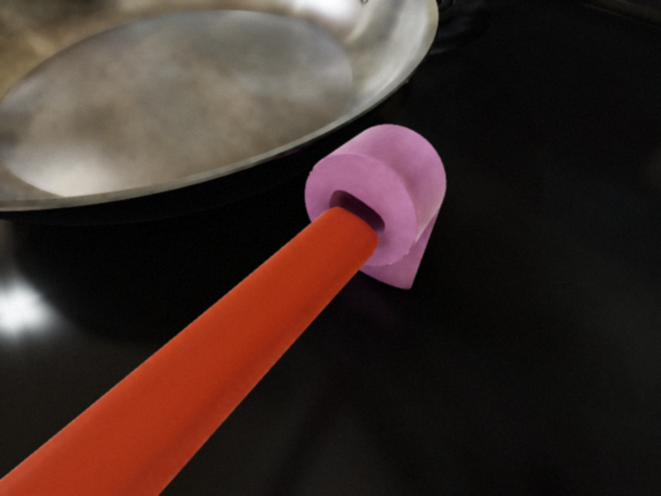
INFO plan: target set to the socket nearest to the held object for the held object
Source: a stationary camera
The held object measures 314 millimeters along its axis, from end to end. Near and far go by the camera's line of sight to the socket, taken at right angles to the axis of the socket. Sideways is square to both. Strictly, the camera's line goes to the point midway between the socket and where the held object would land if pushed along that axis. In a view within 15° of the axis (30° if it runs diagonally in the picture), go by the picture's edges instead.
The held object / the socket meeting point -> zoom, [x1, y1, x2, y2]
[220, 150, 430, 360]
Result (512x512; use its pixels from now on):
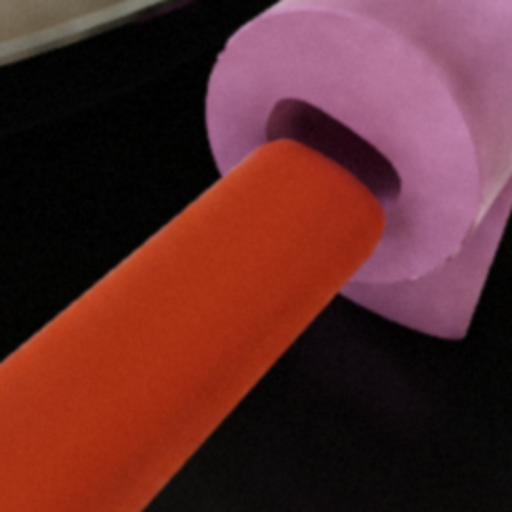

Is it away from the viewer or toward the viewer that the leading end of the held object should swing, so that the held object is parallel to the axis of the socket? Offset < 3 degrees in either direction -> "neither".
toward

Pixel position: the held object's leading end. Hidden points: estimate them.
x=336, y=180

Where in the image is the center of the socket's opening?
x=331, y=158

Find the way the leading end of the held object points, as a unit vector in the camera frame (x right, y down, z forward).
[0.50, -0.48, 0.72]

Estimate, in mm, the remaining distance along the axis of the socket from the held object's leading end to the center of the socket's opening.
3 mm

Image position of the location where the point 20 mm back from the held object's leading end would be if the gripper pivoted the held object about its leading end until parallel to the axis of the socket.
x=237, y=284

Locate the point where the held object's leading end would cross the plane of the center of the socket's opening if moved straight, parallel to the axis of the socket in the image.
x=347, y=168
